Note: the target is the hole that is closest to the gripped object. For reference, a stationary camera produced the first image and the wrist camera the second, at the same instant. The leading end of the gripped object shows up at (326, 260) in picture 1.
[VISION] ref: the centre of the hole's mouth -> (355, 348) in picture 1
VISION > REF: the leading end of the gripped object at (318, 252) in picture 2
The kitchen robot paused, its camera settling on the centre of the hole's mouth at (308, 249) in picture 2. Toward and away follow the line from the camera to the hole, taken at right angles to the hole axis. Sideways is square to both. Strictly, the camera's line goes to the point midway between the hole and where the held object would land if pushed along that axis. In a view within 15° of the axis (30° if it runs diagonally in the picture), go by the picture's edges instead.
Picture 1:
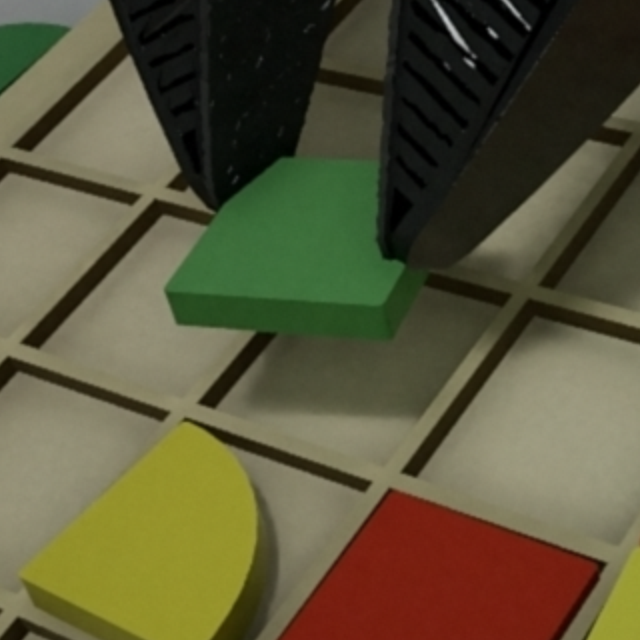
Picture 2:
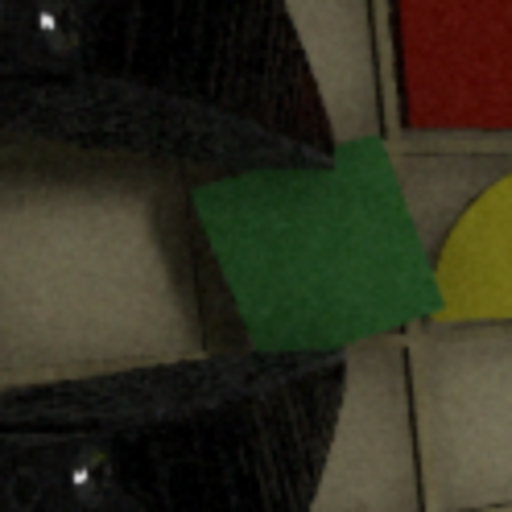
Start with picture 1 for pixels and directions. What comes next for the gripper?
Tilt the gripped object's back end 7 degrees to the left and 5 degrees toward the viewer, pivoting on its leading end. Roll it 16 degrees clockwise, as seen from its back end. Shift the gripped object 1.1 mm to the left and 1.8 mm toward the viewer. Then guide it straight in.

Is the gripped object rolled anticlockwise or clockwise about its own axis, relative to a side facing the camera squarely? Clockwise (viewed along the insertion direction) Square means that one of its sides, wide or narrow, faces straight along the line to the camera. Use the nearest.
clockwise

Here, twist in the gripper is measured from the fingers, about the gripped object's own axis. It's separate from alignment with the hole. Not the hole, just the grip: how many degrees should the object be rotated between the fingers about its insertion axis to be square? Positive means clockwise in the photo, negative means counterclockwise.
18°

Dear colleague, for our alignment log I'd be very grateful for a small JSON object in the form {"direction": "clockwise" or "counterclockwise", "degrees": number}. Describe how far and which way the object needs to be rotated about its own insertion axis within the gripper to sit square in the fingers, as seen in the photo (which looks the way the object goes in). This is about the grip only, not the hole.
{"direction": "clockwise", "degrees": 18}
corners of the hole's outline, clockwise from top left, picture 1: (329, 243), (514, 293), (384, 469), (194, 404)
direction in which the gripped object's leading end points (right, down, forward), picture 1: [0.15, 0.80, 0.58]
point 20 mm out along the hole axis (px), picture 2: (347, 245)
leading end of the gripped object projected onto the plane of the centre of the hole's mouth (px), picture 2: (294, 255)
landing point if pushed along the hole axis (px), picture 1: (359, 335)
